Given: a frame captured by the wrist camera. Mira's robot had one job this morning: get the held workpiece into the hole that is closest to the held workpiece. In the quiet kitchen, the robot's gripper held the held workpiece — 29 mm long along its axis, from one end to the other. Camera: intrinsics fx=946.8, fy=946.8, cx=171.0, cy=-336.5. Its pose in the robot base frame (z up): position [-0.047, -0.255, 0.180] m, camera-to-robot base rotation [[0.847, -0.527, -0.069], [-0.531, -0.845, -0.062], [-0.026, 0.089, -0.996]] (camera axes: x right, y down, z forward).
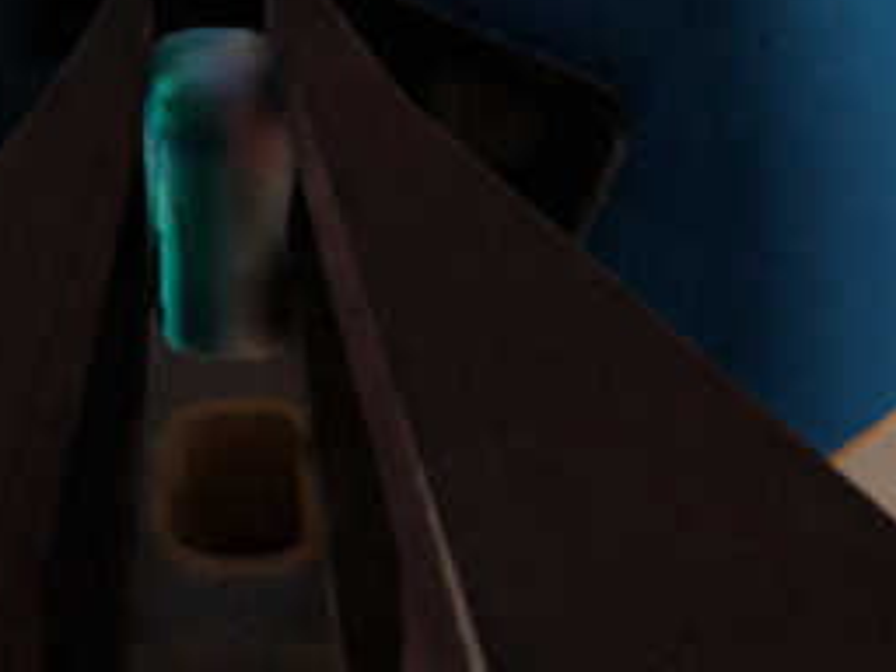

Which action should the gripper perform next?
Tilt the held workpiece's back end 3° left, pivoting on its leading end. Move the held workpiece 0.37 cm to the far side. Then slide it straight in.

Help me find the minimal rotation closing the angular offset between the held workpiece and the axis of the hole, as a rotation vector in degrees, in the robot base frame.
[-1, 0, 3]

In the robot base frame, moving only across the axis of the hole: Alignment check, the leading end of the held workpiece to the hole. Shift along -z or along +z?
-z

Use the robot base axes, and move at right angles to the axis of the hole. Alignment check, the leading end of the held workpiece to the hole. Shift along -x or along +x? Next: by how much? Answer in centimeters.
0.03 cm -x

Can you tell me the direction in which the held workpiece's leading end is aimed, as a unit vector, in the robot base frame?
[-0.50, -0.87, -0.02]
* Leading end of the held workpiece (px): [226, 316]
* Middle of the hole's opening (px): [239, 478]
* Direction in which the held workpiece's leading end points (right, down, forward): [0.04, 0.99, 0.10]
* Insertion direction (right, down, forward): [0.09, 0.99, 0.09]
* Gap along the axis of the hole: 2.17 cm
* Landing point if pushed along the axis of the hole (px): [244, 511]
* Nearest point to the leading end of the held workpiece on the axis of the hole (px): [222, 289]
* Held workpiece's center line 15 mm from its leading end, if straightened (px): [213, 177]
